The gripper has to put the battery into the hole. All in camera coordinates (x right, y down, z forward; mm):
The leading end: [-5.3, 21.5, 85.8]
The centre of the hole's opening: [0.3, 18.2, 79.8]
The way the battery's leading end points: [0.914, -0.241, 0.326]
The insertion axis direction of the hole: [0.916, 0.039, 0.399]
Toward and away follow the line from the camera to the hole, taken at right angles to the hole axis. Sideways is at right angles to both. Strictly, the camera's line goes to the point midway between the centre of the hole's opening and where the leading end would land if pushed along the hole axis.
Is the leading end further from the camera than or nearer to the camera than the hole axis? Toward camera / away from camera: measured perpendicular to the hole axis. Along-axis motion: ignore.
Further
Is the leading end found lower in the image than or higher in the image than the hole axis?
Lower
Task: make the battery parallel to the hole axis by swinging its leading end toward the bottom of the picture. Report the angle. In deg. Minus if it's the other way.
15
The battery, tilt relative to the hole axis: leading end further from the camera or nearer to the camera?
Nearer
